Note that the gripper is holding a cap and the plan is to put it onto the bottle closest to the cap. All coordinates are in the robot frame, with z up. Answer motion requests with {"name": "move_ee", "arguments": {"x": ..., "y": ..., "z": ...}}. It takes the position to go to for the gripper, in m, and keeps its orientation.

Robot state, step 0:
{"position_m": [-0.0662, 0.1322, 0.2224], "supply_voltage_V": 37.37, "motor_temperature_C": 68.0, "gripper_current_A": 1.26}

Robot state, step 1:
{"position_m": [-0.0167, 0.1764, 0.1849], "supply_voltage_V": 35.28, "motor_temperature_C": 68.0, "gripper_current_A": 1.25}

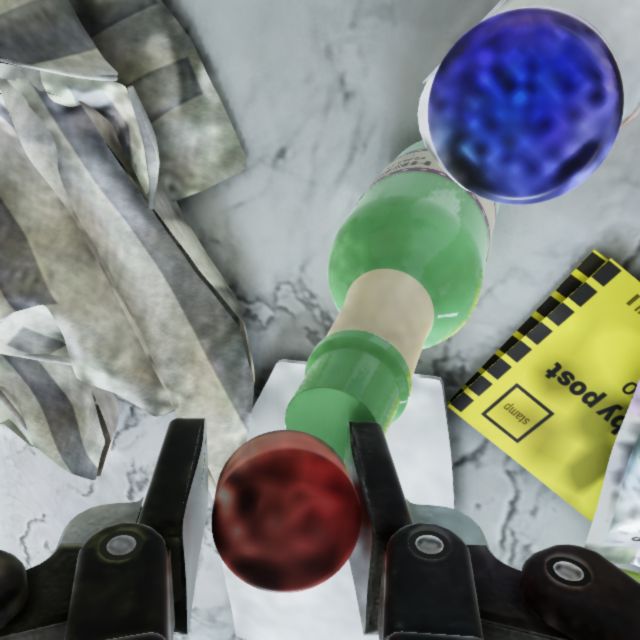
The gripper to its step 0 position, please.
{"name": "move_ee", "arguments": {"x": -0.0662, "y": 0.1322, "z": 0.2224}}
